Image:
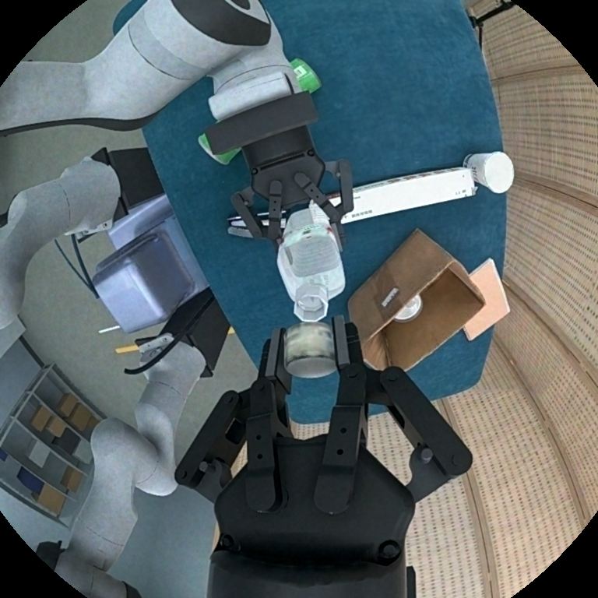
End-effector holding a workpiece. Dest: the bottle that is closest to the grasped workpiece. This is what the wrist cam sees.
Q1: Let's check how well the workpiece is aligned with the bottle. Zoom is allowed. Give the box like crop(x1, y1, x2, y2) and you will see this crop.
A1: crop(240, 260, 370, 390)
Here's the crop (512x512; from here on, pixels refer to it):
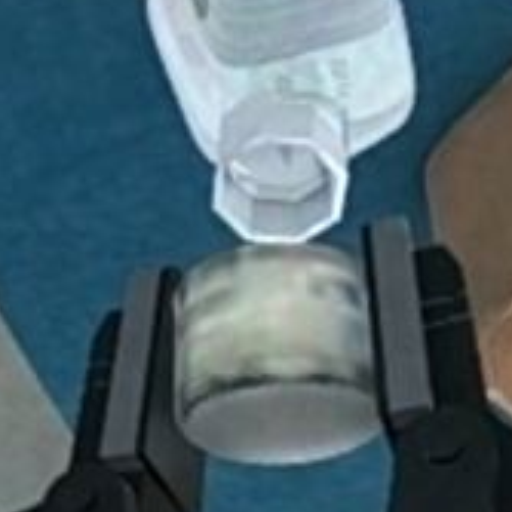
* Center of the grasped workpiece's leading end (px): (278, 301)
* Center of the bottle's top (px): (279, 191)
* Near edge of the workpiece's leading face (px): (279, 240)
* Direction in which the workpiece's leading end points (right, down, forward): [-0.02, -0.76, 0.65]
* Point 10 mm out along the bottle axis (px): (279, 222)
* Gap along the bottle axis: 38.9 mm
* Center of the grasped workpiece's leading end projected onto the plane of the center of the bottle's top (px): (277, 164)
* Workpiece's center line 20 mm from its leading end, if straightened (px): (278, 394)

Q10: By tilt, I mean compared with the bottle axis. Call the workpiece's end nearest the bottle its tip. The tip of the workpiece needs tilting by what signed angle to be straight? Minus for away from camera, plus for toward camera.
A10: -17°

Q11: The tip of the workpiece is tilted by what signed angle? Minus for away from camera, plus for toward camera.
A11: +17°

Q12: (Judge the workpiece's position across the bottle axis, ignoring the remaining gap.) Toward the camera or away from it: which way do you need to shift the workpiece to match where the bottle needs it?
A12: Away

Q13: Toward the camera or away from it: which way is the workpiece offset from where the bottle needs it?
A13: Toward

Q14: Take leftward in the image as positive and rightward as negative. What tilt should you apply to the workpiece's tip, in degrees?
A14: -3°

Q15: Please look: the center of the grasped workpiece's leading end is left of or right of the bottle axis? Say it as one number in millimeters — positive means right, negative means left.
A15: -0.2
